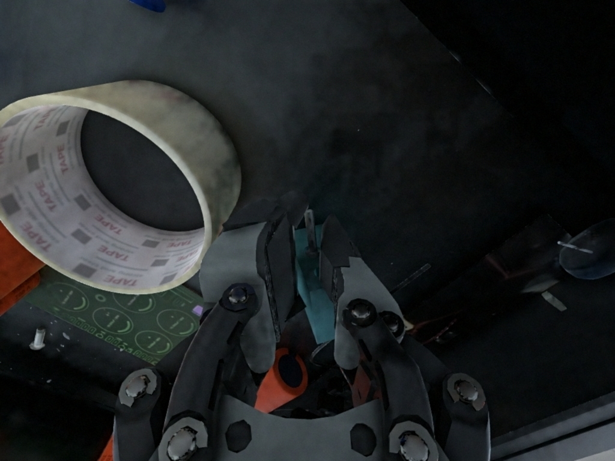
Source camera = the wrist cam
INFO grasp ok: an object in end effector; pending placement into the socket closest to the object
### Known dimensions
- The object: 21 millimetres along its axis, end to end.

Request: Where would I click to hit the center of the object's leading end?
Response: [313, 255]
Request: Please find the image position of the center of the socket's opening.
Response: [323, 272]
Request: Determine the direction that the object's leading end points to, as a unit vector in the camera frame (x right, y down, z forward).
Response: [0.11, 0.96, 0.24]
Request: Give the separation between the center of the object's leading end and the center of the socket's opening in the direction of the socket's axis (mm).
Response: 6.9
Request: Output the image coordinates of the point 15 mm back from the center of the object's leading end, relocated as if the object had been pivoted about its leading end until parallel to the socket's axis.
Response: [310, 227]
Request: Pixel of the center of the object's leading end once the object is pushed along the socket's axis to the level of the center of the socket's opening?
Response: [315, 266]
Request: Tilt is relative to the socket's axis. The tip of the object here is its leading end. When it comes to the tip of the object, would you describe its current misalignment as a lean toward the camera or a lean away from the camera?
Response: Toward
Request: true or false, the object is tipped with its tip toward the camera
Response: true
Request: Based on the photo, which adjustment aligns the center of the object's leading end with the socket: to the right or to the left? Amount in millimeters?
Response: 3.6 mm right
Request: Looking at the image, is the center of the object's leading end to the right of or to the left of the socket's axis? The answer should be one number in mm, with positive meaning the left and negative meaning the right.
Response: +3.6
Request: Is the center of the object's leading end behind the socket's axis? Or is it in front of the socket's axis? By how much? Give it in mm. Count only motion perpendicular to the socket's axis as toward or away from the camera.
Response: 4.7 mm behind
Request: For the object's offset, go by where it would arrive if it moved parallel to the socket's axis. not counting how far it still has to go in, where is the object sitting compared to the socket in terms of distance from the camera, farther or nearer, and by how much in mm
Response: farther, 4.7 mm
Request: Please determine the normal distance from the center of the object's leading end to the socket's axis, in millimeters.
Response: 6.0
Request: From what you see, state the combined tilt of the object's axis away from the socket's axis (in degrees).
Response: 17.4
